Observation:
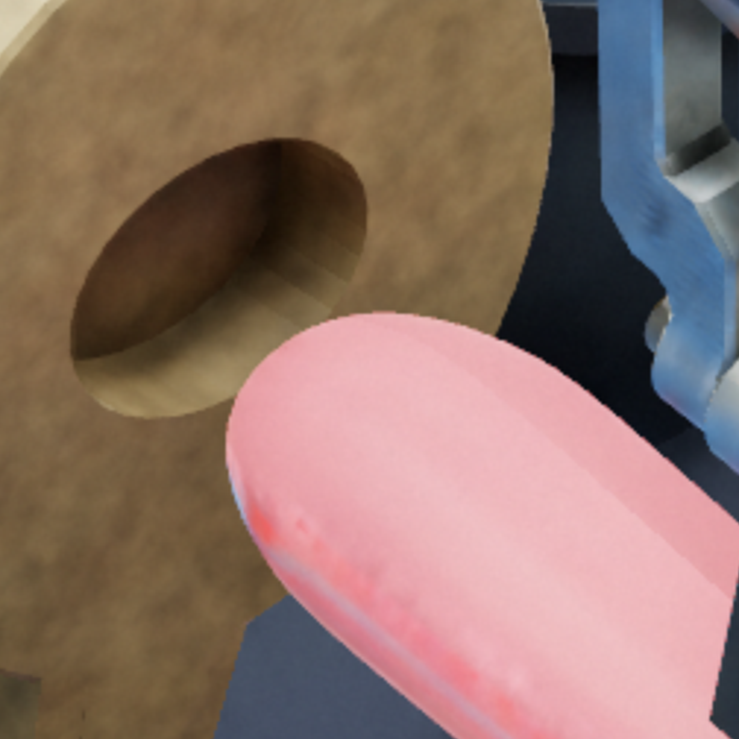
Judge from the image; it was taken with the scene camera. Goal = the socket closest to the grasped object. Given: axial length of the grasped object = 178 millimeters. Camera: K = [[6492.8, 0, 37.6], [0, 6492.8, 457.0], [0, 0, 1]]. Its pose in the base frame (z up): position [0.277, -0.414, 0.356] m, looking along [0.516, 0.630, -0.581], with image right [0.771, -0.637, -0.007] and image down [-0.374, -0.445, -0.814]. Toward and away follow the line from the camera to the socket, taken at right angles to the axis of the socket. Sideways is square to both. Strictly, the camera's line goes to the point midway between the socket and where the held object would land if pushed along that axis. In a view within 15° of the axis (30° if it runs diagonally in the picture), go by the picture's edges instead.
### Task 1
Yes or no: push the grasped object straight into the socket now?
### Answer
No. Swing the grasped object's back end 4 degrees toward the top of the picture and 3 degrees to the near side, pivoting on its leading end. Move the grasped object 3.4 mm toward the top of the picture and 3.3 mm to the near side. Then push it straight in.
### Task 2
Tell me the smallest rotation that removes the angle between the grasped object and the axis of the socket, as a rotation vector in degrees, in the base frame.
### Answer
[-5, 0, 1]
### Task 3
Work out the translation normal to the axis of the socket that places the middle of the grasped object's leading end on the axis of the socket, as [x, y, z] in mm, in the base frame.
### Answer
[0.1, 0.0, 4.7]
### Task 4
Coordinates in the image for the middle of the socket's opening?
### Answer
[221, 278]
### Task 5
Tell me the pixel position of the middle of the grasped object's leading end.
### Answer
[305, 384]
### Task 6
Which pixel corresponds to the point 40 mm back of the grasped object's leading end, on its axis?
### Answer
[647, 651]
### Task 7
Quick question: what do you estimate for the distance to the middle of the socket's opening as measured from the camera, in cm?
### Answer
52.2 cm
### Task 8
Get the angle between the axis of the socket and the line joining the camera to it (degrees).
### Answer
51 degrees
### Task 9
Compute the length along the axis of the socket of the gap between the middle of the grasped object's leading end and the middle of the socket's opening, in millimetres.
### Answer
10.5 mm
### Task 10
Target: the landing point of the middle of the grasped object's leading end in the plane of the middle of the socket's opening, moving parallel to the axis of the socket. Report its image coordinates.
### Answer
[219, 327]
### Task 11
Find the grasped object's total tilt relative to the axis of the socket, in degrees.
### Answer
5 degrees
